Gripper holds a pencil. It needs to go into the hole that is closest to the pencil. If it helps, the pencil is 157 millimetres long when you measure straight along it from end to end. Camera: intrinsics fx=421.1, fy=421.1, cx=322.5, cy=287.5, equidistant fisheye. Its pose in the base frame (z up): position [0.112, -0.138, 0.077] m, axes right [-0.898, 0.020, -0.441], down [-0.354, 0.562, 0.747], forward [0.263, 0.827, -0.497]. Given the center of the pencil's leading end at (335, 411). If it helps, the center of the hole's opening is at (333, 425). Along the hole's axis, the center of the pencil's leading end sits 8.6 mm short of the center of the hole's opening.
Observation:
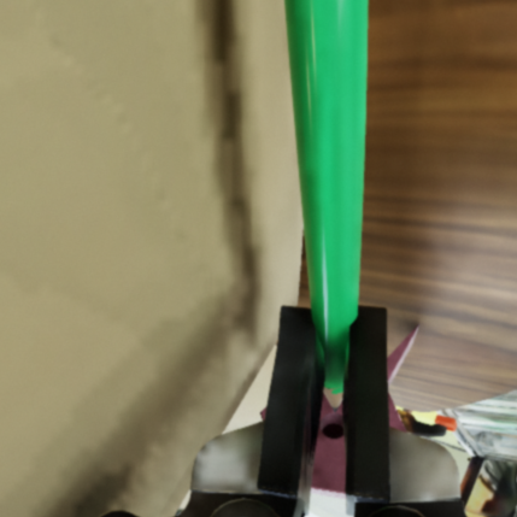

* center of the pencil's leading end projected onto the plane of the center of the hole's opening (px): (335, 419)
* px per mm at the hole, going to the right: 3.3
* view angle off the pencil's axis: 21.9°
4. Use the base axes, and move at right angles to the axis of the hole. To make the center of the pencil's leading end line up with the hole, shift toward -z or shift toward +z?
+z
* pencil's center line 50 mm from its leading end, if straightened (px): (336, 329)
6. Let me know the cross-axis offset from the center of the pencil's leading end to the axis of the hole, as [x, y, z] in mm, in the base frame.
[-0.4, 0.0, 1.8]
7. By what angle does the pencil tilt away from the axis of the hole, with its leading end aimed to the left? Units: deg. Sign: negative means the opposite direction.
-0.9
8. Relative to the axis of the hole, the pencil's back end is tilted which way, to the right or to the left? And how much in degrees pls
left, 0.9°
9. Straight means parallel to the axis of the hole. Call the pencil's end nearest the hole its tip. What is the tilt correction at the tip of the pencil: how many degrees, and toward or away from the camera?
4.6° away from the camera
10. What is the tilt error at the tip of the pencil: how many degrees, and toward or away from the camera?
4.6° toward the camera
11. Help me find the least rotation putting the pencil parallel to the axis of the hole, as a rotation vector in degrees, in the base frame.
[-4, 0, -3]
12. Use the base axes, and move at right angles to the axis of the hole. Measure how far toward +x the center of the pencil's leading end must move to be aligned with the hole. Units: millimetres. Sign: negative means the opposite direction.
-0.4
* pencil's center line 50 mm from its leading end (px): (332, 311)
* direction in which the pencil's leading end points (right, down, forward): [0.03, 0.63, 0.78]
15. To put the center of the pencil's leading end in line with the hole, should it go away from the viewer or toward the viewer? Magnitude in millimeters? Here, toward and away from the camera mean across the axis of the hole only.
toward, 1.8 mm
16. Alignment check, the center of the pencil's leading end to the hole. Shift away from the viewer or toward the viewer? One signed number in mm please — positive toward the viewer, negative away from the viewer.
1.8
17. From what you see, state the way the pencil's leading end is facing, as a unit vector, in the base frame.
[-0.05, 1.00, 0.07]
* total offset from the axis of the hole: 1.9 mm
